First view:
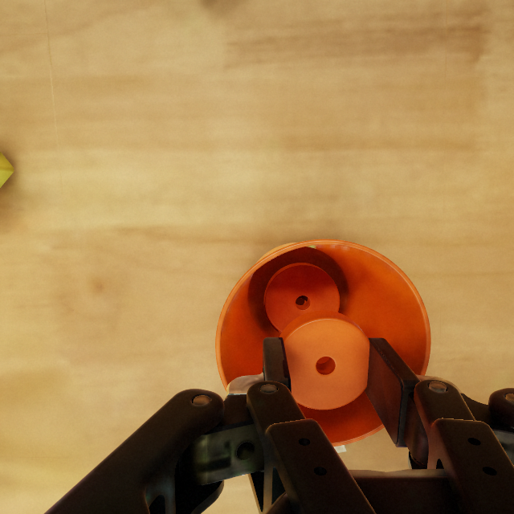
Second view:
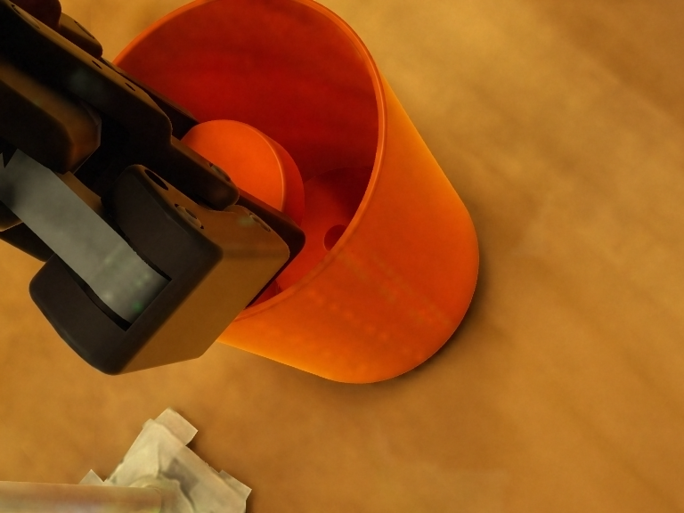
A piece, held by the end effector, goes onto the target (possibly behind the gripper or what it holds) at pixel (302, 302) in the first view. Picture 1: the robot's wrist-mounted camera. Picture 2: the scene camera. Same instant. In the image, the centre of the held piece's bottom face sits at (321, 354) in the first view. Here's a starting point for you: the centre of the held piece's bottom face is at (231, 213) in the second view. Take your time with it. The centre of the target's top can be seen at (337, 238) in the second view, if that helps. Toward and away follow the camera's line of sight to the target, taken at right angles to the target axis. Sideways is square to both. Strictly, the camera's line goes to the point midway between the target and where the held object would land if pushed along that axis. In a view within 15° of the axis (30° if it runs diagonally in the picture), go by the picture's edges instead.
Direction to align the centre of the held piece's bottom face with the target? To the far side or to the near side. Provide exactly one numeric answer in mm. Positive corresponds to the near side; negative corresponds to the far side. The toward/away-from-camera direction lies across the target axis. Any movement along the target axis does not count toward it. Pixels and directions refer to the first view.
10.0
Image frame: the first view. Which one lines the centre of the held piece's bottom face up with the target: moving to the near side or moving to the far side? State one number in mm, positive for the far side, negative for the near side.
-10.0
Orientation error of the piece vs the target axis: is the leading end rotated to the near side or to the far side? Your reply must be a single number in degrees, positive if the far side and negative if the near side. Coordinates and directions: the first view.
-4
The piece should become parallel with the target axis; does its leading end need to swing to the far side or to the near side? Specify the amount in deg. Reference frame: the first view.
Far side, 4°
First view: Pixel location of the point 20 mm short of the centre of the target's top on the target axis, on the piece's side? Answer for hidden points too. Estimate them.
(308, 313)
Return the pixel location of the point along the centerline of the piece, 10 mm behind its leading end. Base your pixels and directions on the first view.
(325, 365)
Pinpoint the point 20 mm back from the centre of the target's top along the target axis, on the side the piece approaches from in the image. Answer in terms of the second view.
(302, 210)
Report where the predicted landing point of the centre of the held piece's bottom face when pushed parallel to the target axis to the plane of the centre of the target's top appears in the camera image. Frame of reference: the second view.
(314, 274)
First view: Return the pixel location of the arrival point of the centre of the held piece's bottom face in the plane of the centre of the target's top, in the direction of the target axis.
(306, 322)
